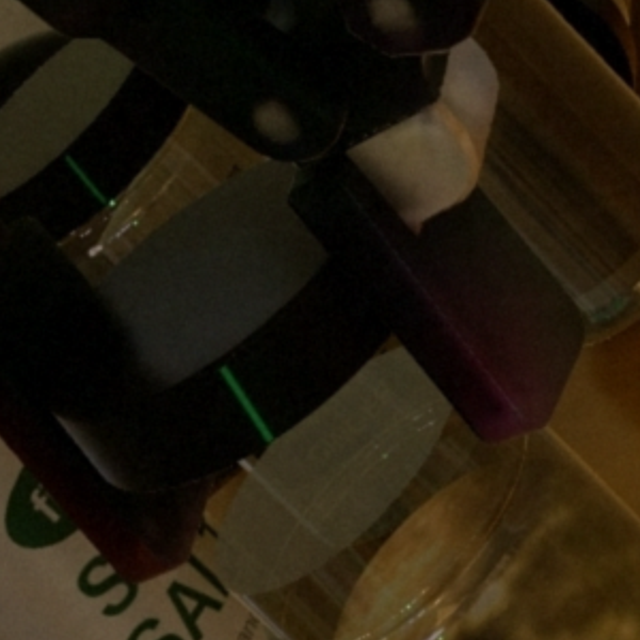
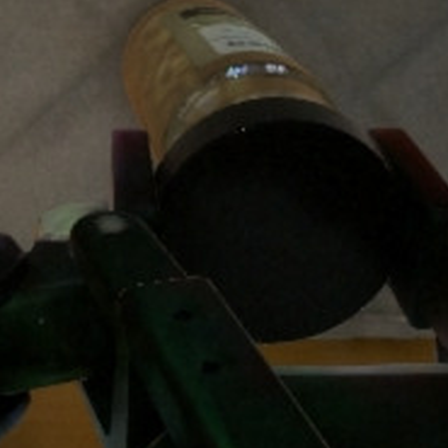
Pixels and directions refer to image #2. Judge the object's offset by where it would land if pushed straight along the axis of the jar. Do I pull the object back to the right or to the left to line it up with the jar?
right
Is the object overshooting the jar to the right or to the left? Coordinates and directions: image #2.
left
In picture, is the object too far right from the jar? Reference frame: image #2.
No
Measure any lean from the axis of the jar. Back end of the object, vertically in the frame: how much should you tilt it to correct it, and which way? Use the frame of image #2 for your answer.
3°, up
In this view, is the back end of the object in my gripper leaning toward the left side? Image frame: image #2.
Yes
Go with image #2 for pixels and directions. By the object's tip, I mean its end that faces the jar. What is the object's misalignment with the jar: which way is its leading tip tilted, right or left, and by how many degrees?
Right, 6 degrees
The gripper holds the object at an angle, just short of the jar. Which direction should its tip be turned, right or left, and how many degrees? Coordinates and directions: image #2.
Left, 6 degrees
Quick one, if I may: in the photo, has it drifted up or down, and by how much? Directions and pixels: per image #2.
Up, 1.1 mm
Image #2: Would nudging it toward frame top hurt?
Yes
